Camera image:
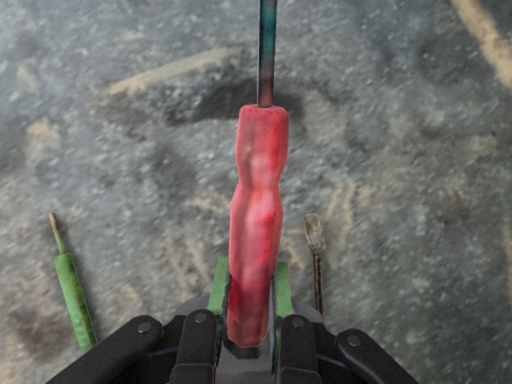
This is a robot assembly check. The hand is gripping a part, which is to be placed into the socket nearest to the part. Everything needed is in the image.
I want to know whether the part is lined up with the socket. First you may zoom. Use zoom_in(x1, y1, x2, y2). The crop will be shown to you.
zoom_in(120, 144, 360, 384)
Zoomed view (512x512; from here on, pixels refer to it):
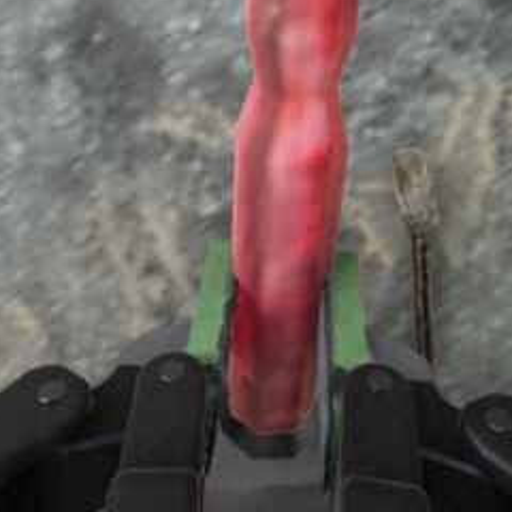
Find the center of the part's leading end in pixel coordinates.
[271, 399]
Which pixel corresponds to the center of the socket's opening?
[267, 410]
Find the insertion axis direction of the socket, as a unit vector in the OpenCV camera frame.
[-0.19, 0.85, 0.49]
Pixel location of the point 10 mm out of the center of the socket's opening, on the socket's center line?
[273, 389]
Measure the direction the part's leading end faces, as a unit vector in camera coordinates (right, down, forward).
[-0.06, 0.90, 0.44]
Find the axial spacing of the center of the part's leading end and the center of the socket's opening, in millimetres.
20.2 mm
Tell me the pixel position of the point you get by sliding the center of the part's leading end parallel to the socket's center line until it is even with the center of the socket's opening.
[258, 443]
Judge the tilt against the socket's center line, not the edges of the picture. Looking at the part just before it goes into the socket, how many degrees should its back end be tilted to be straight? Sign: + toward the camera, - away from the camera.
+2°
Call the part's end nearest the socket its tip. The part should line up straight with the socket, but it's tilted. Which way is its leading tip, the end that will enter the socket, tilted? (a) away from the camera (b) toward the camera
b
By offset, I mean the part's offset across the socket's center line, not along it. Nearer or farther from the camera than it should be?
nearer
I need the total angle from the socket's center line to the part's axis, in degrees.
9°
